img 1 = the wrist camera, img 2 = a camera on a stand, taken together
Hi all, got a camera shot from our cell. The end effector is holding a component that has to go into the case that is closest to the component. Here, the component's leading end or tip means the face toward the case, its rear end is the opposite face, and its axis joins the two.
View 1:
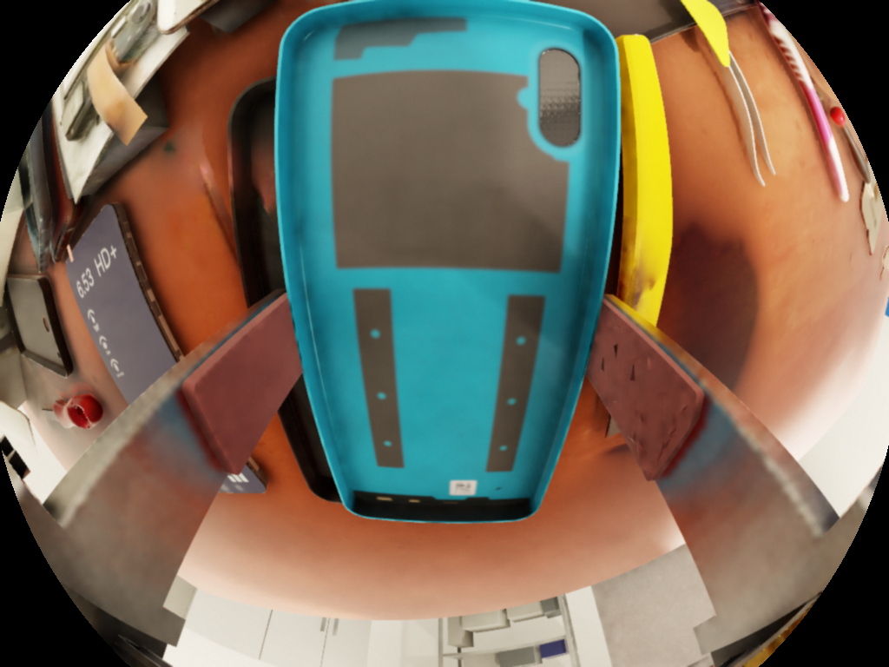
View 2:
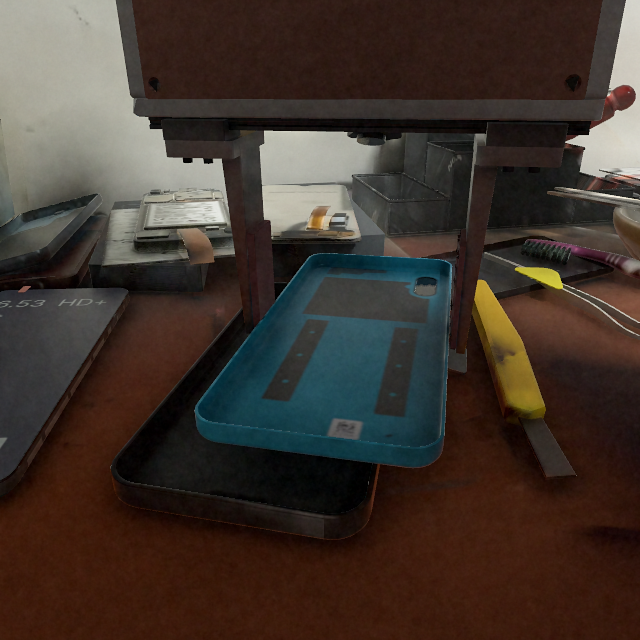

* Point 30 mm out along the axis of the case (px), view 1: (344, 413)

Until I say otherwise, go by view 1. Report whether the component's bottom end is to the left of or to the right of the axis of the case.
Right

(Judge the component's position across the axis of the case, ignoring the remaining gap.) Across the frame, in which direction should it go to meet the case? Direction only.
left

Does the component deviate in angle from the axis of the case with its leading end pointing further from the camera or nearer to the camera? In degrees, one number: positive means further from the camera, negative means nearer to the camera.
-0.4

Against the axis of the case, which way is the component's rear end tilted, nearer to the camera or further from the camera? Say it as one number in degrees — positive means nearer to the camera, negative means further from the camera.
-0.4
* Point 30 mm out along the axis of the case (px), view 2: (296, 292)

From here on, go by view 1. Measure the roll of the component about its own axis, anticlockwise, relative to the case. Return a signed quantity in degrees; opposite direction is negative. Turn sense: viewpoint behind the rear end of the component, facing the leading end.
-0.8
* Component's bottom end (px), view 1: (444, 325)
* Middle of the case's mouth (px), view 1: (369, 349)
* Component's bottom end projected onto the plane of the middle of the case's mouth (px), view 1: (443, 314)

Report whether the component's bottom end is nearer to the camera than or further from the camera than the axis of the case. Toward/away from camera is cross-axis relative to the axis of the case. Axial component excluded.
Nearer

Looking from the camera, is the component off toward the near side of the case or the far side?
Near side
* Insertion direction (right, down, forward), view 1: [-0.01, -0.43, 0.90]
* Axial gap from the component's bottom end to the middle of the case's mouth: 8 mm
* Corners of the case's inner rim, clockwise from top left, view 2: (265, 281), (406, 292), (362, 518), (102, 477)
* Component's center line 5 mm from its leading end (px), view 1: (443, 333)
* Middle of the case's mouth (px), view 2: (297, 359)
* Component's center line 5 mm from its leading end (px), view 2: (355, 325)
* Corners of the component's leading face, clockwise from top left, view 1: (299, 30), (599, 34), (530, 503), (352, 499)

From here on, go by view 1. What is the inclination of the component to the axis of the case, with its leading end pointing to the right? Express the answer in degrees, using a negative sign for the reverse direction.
1.0
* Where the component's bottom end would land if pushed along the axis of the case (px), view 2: (354, 351)
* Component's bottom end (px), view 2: (355, 335)
